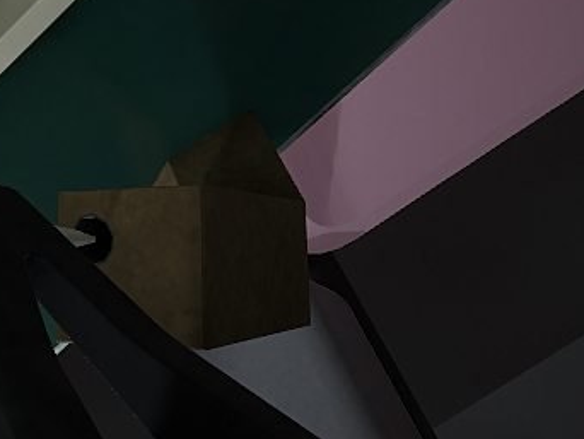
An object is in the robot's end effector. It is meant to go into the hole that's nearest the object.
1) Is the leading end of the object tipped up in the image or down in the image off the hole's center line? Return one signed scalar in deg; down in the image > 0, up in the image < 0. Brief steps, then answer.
Leading end at (93, 239)
10 mm back along its center line: (61, 237)
If it were straight, that would be at (62, 238)
The difference has a component of 0.8 px up in the image
At about 5.69 px/mm, that's 0.8 / 5.69 = 0.1 mm
Its tail end leans asin(0.1 / 10) = 1° that way, so its leading end points down in the image
Final answer: 1
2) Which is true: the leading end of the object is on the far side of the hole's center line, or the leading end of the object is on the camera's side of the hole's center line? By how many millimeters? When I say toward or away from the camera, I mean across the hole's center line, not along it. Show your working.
Leading end at (93, 239), hole at (92, 239)
Gap along the axis ≈ 1.9 mm
Pushed straight in, it lands at (99, 239)
Its miss has a component of 7.0 px towards the camera
Scale that way ≈ 4.35 px/mm
Offset = 7.0 / 4.35 = 1.6 mm
Final answer: Camera's side, 1.6 mm
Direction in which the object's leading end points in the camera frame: [0.50, 0.19, 0.84]
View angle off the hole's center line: 34°
